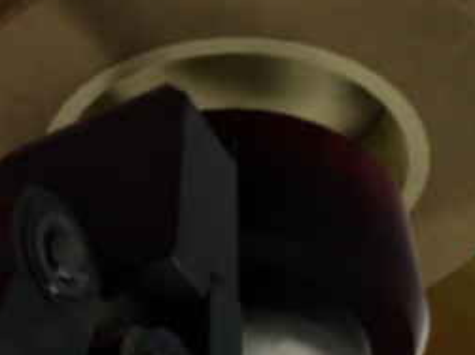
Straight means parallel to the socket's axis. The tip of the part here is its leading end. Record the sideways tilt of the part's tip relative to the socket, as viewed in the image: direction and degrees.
Right, 3°
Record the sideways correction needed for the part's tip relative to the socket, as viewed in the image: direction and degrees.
Left, 3°
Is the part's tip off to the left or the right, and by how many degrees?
The right, 3°
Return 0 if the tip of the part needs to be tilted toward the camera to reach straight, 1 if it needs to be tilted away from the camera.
0
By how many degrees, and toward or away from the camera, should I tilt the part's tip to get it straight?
6 degrees, toward the camera.
